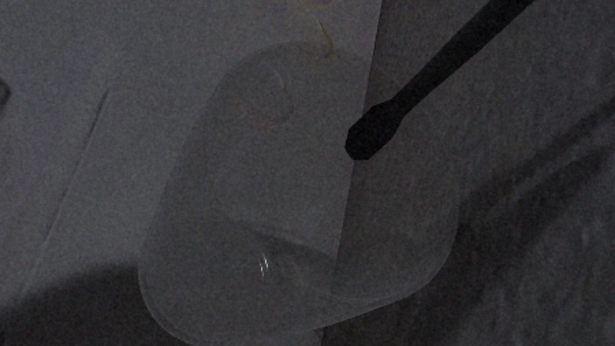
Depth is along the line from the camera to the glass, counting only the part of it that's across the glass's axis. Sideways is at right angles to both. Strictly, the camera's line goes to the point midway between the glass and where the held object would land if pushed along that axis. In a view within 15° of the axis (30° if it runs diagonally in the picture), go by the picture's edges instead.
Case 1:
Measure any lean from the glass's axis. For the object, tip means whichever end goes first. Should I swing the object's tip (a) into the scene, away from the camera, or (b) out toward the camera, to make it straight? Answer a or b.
a

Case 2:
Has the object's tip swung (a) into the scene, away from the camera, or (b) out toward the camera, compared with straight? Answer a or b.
b

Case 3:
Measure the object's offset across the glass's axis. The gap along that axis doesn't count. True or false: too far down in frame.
False

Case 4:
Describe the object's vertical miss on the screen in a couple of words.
Too far up

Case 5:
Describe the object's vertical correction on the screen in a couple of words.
Move it down
